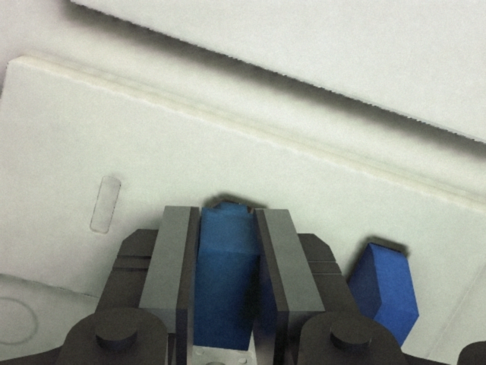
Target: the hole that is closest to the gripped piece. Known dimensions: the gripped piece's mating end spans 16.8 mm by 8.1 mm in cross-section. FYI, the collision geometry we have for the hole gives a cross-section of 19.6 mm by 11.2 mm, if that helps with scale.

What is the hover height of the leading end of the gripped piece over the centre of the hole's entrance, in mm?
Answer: 1

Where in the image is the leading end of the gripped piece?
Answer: [223, 235]

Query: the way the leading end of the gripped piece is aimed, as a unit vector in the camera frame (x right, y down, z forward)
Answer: [-0.05, -0.37, 0.93]

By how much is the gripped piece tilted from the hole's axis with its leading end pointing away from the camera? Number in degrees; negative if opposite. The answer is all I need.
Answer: 1

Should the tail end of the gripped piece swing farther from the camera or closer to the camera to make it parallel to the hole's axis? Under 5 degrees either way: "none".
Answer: none

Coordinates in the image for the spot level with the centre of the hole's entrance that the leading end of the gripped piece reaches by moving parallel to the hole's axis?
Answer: [223, 233]

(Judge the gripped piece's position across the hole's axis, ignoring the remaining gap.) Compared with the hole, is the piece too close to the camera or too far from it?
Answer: Too close

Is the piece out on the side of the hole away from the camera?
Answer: No

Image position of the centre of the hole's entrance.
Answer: [224, 240]

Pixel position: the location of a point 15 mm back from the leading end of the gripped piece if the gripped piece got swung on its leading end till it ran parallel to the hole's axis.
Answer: [224, 270]

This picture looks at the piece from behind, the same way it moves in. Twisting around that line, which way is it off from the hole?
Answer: Counterclockwise.

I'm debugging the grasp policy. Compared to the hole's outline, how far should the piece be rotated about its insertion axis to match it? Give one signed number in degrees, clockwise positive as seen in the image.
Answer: 10°

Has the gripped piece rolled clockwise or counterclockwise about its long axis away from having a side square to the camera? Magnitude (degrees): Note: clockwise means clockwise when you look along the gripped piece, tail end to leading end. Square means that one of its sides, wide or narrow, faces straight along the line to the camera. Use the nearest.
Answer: 10 degrees clockwise

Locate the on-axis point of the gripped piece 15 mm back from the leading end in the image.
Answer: [224, 269]

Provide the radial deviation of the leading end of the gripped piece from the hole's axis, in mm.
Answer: 2
